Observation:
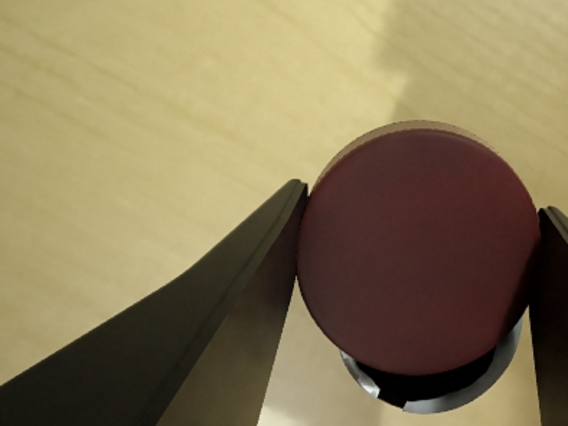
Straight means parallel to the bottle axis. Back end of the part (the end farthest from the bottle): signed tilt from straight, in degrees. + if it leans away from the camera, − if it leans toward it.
4°
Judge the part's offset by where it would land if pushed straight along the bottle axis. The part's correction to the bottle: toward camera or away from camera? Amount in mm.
Away from camera, 18.0 mm.
